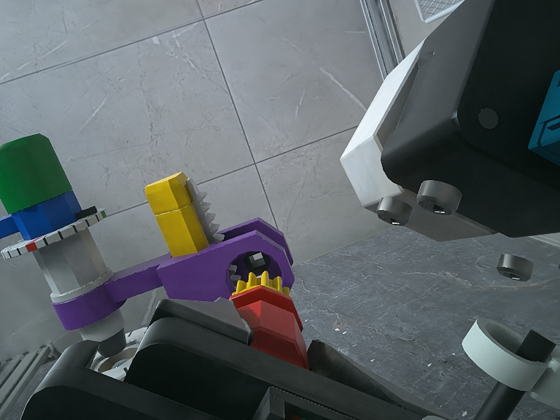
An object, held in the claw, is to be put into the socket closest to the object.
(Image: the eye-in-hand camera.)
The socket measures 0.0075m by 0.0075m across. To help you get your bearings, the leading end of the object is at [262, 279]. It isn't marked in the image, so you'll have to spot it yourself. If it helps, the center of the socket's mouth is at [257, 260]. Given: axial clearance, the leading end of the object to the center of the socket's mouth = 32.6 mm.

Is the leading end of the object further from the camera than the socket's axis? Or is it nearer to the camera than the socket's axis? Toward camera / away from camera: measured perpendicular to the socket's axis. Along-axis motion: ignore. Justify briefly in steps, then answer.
Leading end at [262, 279], socket at [257, 260]
Gap along the axis ≈ 32.6 mm
Pushed straight in, it lands at [264, 258]
Its miss has a component of 3.5 px nearer to the camera
Scale that way ≈ 1.68 px/mm
Offset = 3.5 / 1.68 = 2.1 mm
Answer: nearer
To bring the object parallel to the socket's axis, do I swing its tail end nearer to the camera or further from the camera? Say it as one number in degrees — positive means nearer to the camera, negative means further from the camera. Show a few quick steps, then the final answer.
Leading end at [262, 279]
50 mm back along its center line: [260, 326]
If it were straight, that would be at [257, 324]
The difference has a component of 1.1 px further from the camera
At about 2.27 px/mm, that's 1.1 / 2.27 = 0.5 mm
Its tail end leans asin(0.5 / 50) = 1° that way, so its leading end points nearer to the camera
Answer: 1
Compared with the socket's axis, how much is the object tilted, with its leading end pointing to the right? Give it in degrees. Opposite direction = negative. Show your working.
Leading end at [262, 279]
50 mm back along its center line: [260, 326]
If it were straight, that would be at [257, 324]
The difference has a component of 3.0 px to the right
At about 2.48 px/mm, that's 3.0 / 2.48 = 1.2 mm
Its tail end leans asin(1.2 / 50) = 1° that way, so its leading end points to the left
Answer: -1
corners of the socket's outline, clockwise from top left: [248, 256], [261, 252], [265, 264], [253, 268]
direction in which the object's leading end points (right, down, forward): [-0.02, -0.24, 0.97]
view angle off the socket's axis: 19 degrees
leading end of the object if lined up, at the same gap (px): [254, 282]
